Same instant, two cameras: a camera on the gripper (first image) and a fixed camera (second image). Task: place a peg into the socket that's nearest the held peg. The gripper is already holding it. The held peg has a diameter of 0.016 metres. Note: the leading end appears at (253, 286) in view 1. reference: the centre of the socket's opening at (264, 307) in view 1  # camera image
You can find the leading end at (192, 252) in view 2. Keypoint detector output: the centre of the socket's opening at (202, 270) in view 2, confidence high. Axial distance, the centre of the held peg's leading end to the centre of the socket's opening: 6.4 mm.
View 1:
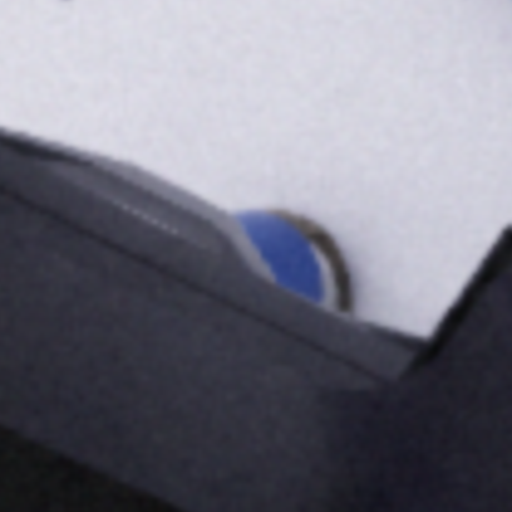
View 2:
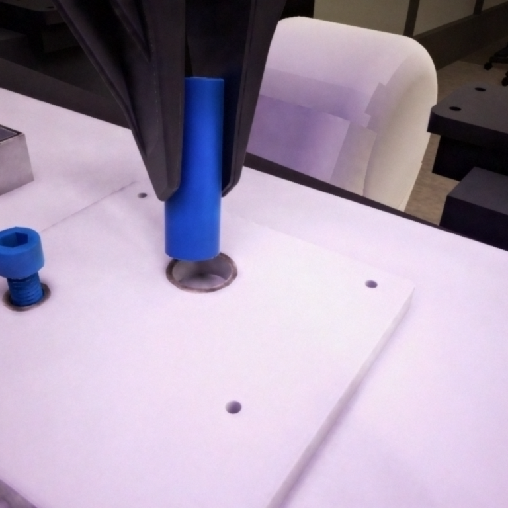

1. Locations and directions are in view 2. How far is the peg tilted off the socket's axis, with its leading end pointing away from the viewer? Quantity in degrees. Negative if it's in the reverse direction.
-16.5
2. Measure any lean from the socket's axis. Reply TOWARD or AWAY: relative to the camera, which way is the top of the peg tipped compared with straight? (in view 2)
AWAY
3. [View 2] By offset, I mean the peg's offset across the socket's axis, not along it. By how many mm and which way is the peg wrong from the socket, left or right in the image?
3 mm left
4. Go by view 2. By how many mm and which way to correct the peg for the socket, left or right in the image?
3 mm right
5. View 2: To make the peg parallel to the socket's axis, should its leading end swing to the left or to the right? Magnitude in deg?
right, 1.8°
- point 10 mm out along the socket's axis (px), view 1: (214, 294)
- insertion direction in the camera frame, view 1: [0.58, 0.15, 0.80]
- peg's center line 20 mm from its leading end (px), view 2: (193, 185)
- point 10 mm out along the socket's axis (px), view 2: (201, 242)
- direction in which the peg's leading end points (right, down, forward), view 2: [-0.04, 0.95, 0.31]
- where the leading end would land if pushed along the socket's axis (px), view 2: (192, 270)
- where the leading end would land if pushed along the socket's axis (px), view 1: (284, 294)
